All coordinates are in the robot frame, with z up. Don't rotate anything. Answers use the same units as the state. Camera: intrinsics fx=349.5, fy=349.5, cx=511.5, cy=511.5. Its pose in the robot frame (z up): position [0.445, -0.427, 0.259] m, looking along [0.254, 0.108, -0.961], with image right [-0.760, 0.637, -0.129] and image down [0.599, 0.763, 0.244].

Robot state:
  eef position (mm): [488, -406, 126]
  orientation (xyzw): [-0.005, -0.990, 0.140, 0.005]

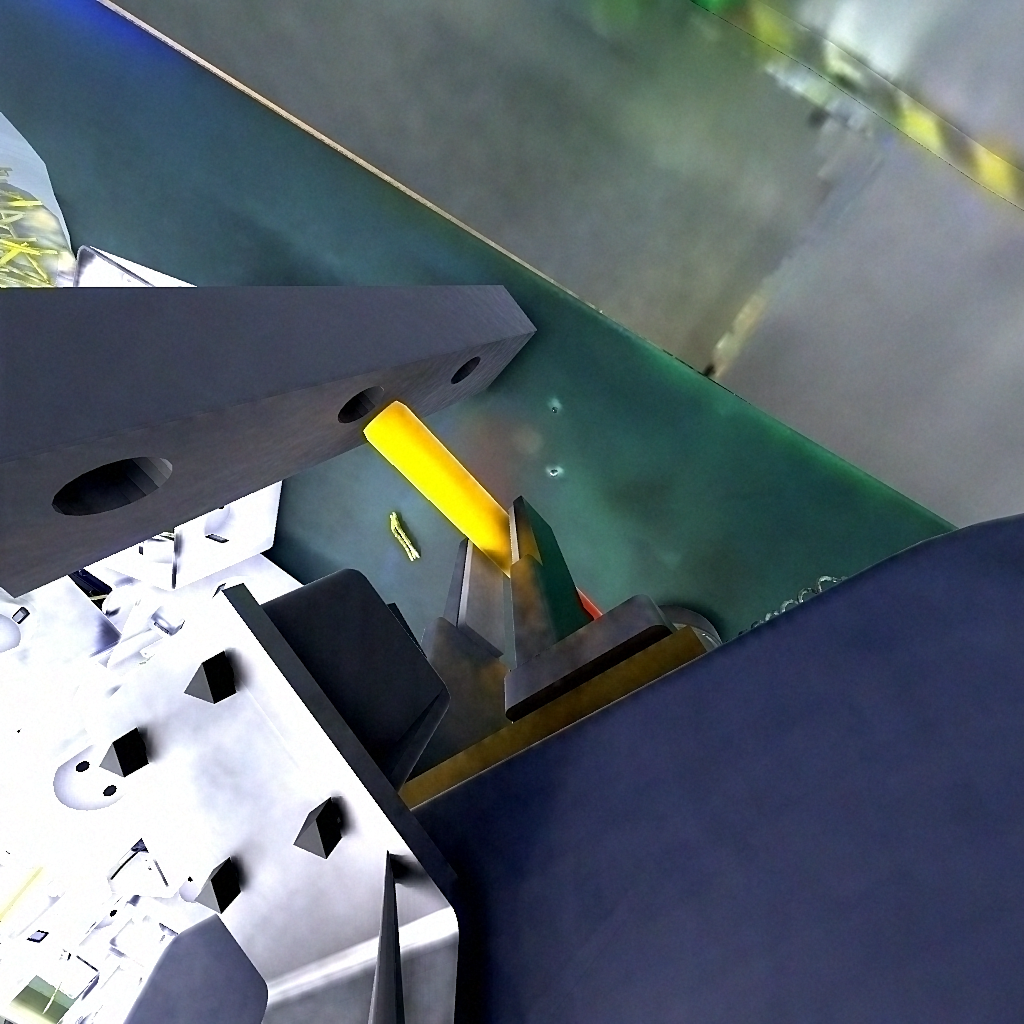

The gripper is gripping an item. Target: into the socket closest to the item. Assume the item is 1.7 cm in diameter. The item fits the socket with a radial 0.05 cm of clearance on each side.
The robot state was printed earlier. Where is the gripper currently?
[488, -406, 126]
